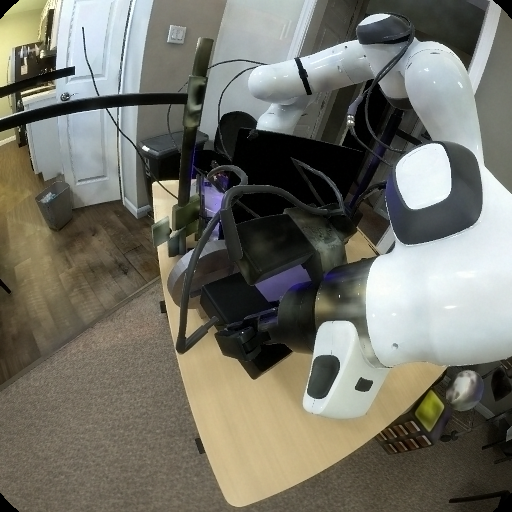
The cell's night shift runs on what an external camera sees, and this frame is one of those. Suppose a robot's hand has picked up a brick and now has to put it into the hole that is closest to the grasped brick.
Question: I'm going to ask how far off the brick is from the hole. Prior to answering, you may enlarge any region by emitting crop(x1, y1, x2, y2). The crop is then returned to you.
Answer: crop(140, 210, 310, 380)
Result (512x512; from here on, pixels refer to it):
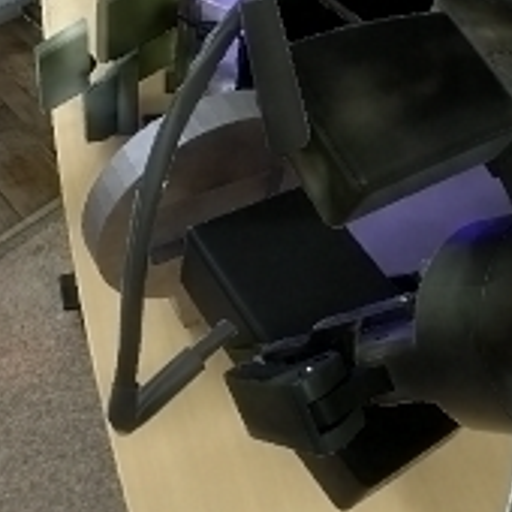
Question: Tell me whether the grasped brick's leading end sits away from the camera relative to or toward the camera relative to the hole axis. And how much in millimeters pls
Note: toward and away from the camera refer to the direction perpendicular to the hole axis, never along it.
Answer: Unclear from this view: probably between 14.0 mm toward and 0.0 mm. A closer look or another angle would help.
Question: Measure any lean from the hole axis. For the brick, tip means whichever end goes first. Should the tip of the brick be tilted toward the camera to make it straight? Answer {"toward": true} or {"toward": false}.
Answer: {"toward": false}
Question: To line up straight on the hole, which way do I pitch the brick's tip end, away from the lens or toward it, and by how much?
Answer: Away from the lens, 3°
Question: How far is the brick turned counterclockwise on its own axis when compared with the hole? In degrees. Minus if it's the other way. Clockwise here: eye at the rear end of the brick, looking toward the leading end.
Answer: -3
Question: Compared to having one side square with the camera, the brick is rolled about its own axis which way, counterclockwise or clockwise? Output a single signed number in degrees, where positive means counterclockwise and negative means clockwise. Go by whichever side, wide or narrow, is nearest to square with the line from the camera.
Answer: -29
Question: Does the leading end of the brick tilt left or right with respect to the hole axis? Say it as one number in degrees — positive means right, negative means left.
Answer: -1
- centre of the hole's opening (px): [217, 216]
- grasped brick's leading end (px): [242, 228]
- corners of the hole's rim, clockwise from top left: [152, 210], [286, 164], [272, 221], [150, 267]
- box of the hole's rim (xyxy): [150, 164, 286, 267]
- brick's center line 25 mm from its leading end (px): [268, 264]
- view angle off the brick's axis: 64 degrees
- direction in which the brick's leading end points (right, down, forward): [-0.59, -0.68, 0.45]
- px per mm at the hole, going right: 1.9
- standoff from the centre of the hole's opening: 15.7 mm
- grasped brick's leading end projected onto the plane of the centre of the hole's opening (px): [227, 206]
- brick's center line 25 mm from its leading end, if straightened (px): [267, 264]
